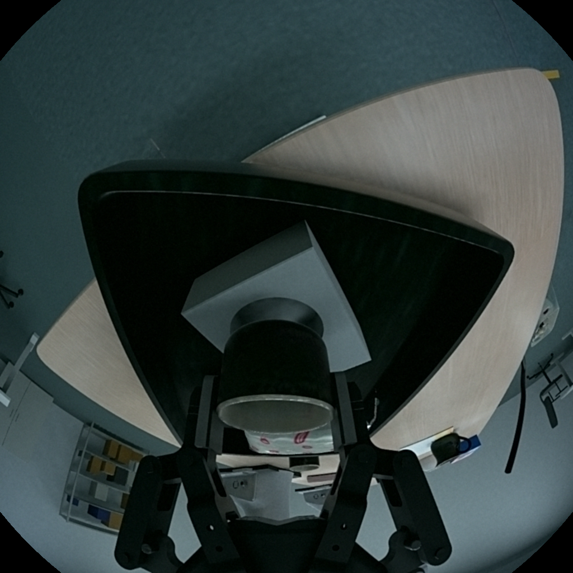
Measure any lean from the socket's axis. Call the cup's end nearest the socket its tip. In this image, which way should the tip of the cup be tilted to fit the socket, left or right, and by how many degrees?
Left, 1.6 degrees
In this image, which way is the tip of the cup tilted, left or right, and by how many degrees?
Right, 1.6 degrees
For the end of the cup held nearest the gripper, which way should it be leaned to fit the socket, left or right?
right
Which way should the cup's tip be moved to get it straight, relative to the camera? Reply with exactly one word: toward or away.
away
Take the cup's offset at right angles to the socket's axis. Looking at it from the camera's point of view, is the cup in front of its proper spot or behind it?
front
